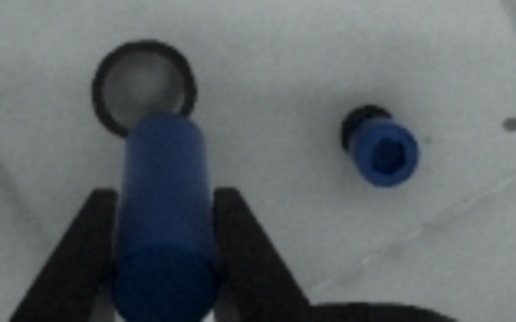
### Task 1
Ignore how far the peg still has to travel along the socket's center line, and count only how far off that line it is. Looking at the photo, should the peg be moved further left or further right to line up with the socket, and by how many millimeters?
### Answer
Further left, 4.1 mm
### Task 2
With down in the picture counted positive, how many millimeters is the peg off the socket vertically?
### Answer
8.7 mm
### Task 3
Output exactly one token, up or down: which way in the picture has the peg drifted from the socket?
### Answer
down
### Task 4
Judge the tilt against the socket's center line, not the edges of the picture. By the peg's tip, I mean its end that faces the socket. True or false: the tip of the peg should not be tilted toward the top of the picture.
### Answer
True
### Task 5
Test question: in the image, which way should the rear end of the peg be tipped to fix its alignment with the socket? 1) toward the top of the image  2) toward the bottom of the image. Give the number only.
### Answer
1
